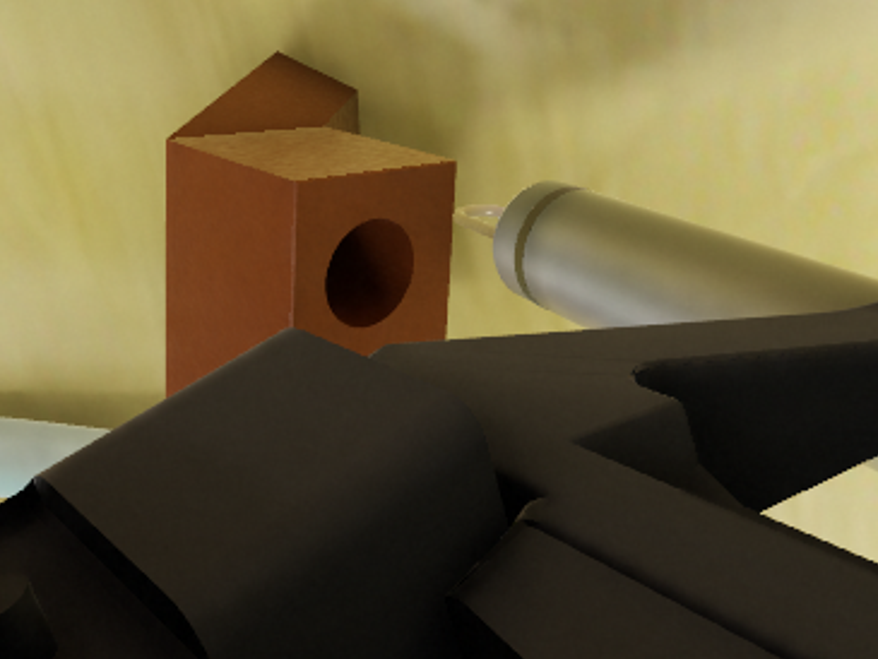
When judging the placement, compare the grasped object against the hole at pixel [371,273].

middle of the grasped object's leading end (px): [468, 209]
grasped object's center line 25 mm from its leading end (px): [555, 244]
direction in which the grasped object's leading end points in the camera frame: [-0.58, -0.17, 0.80]
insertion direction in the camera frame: [-0.74, -0.17, 0.65]
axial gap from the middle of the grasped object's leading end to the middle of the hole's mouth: 15 mm
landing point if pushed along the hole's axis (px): [410, 192]
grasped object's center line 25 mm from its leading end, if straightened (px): [580, 243]

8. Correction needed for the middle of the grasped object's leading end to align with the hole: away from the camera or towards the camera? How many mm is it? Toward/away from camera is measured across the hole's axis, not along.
towards, 2 mm

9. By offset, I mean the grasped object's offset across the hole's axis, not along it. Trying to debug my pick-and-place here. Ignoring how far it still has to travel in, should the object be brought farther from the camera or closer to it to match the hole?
Closer

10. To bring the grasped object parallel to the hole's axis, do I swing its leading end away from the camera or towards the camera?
towards

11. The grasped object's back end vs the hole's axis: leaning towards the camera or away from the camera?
towards

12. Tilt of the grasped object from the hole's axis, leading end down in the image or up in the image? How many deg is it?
up, 4°

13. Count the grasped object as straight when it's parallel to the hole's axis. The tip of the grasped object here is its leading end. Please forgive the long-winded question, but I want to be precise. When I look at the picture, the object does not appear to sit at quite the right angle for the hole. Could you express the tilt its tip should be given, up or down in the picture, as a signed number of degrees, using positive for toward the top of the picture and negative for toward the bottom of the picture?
-4°
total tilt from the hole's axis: 12°
